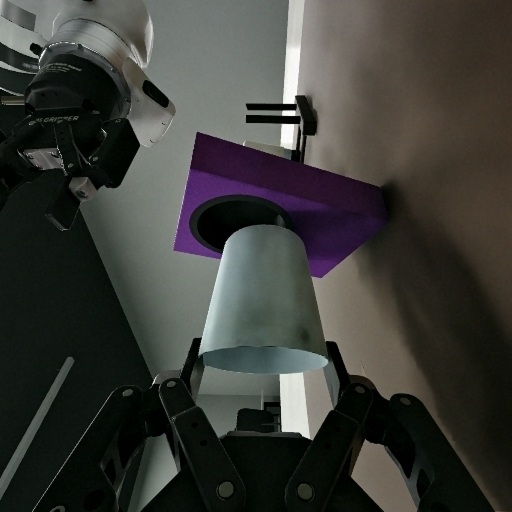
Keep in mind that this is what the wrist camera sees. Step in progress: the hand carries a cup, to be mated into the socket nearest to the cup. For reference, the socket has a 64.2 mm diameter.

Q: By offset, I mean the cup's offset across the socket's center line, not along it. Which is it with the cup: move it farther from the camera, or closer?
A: Move it closer to the camera, 6 mm.
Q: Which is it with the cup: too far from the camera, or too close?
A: Too far from the camera, 6 mm.
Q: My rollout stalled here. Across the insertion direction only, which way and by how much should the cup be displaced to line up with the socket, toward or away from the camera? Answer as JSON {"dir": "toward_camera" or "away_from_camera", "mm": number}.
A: {"dir": "toward_camera", "mm": 6}
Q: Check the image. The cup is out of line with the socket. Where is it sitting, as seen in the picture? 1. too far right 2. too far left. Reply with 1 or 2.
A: 1
